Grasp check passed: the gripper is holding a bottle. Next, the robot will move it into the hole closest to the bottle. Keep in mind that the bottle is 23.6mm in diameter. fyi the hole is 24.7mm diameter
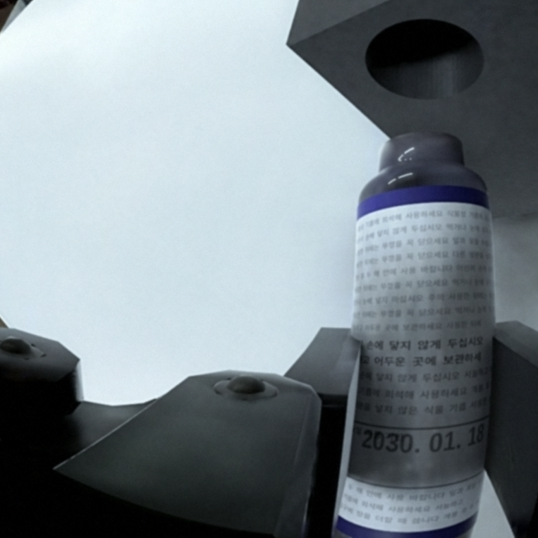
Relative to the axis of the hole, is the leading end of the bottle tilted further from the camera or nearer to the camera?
Nearer
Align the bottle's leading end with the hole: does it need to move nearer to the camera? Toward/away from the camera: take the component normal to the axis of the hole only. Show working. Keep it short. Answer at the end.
Leading end at [420, 150], hole at [424, 63]
Gap along the axis ≈ 17.9 mm
Pushed straight in, it lands at [423, 75]
Its miss has a component of 12.1 px further from the camera
Scale that way ≈ 3.12 px/mm
Offset = 12.1 / 3.12 = 3.9 mm
=> Yes
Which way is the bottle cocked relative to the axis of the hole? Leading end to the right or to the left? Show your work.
Leading end at [420, 150]
50 mm back along its center line: [415, 432]
If it were straight, that would be at [374, 435]
The difference has a component of 40.9 px to the right
At about 6.38 px/mm, that's 40.9 / 6.38 = 6.4 mm
Its tail end leans asin(6.4 / 50) = 7° that way, so its leading end points to the left
=> Left
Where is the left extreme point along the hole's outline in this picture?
[365, 62]
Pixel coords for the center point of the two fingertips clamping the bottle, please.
[415, 381]
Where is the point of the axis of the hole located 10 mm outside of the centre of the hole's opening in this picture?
[423, 104]
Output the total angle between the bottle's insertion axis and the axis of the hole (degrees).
9°
